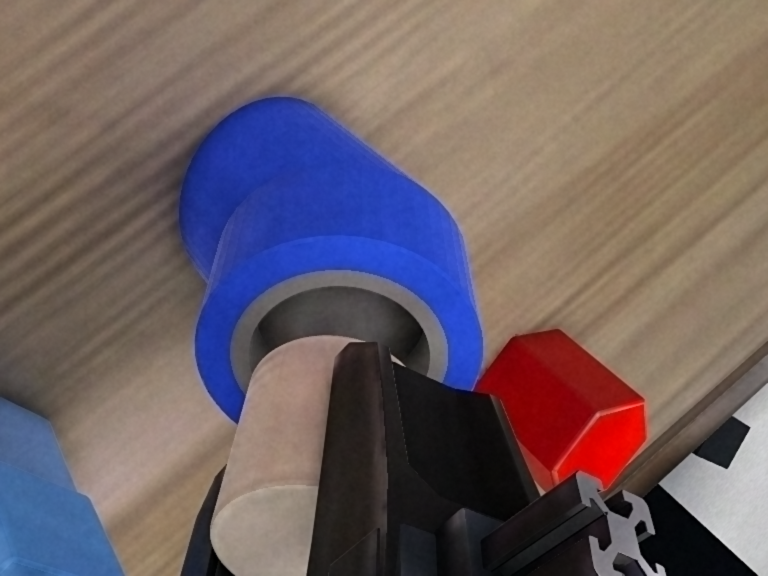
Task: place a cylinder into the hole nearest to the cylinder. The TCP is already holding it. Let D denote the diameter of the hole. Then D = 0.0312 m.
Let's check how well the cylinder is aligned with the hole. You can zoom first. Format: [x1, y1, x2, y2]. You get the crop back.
[210, 180, 570, 540]
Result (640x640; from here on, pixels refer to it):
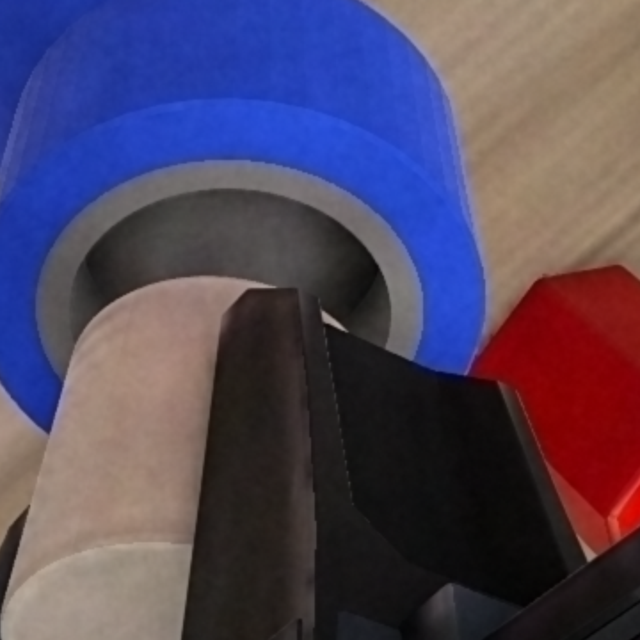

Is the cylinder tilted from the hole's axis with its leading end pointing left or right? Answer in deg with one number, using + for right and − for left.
5

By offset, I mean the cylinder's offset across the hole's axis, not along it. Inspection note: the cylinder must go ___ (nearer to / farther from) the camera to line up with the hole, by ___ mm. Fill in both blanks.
Nearer to, 1.8 mm

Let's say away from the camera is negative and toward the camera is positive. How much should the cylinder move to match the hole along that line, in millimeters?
+1.8 mm

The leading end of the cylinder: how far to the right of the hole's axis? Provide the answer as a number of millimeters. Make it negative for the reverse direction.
-0.4

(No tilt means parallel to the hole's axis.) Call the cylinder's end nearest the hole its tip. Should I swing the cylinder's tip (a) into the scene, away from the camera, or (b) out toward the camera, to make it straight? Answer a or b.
a

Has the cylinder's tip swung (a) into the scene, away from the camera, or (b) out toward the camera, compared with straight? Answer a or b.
b
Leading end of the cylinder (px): [223, 386]
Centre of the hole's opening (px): [230, 320]
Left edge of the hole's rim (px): [68, 314]
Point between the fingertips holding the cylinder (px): [227, 452]
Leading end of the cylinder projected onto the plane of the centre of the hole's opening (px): [226, 334]
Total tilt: 6°
